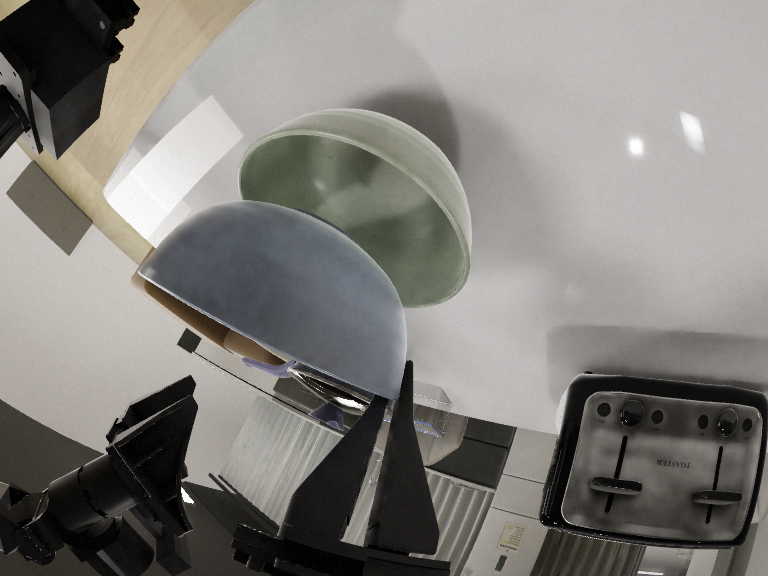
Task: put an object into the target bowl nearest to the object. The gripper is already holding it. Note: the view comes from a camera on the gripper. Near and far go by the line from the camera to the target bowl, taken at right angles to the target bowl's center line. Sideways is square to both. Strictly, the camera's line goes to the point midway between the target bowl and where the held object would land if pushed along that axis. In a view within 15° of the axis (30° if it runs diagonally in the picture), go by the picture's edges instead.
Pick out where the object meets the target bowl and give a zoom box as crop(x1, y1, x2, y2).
crop(120, 0, 570, 450)
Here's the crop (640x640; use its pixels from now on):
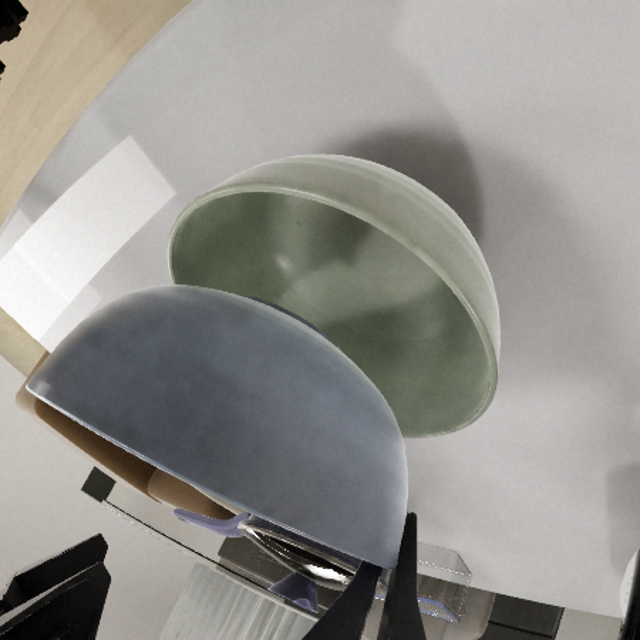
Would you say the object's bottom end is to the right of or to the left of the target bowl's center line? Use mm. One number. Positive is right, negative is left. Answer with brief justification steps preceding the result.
Leading end at [280, 337], target bowl at [317, 339]
Gap along the axis ≈ 6.2 mm
Pushed straight in, it lands at [288, 324]
Its miss has a component of 32.5 px left
Scale that way ≈ 2.77 px/mm
Offset = 32.5 / 2.77 = 11.7 mm
Final answer: -11.7
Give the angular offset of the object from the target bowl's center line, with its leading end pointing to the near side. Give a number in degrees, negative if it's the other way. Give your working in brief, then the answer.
If it were straight, the object would be seen about 62° from end-on
It's seen about 70° from end-on
Its back end leans 70 - 62 = 8° to the far side, so its leading end points to the near side
Final answer: 8
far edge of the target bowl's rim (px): [279, 395]
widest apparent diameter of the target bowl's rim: 350 px
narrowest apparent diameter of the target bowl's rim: 195 px
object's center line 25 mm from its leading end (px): [247, 399]
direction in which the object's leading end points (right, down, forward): [0.39, -0.87, 0.30]
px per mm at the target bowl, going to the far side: 1.4
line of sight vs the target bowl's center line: 60 deg
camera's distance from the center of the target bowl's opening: 17.1 cm
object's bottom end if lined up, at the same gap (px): [309, 352]
